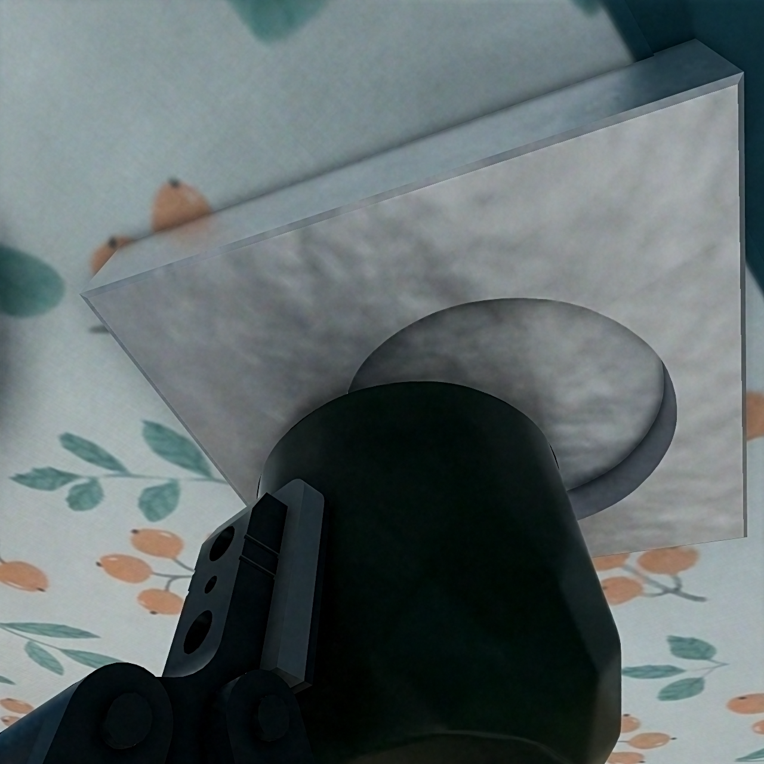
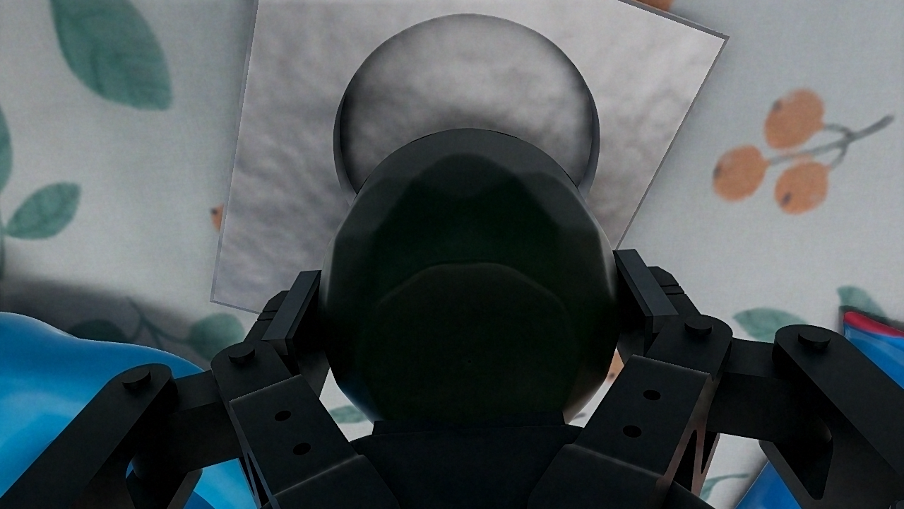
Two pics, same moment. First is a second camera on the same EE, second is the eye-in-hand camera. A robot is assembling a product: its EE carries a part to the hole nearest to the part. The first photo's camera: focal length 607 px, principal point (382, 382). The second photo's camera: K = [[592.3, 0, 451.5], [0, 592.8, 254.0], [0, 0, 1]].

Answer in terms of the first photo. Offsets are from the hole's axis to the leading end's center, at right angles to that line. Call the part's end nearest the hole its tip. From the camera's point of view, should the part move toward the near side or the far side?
Toward the near side.
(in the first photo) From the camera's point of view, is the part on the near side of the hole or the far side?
The far side.
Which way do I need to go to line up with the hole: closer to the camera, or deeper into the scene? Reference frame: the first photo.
Closer to the camera.
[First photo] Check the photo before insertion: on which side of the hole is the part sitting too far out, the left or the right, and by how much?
The left, 23.7 mm
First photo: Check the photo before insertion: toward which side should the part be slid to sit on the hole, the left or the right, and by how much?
The right, 23.7 mm
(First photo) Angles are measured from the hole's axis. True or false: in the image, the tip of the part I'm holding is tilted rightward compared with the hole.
False
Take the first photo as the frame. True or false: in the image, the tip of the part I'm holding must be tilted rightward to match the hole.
True
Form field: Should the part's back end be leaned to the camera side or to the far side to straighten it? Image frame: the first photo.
The back end should be leaned 7° to the far side.
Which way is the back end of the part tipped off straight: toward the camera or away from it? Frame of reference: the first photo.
The back end is tipped toward the camera.
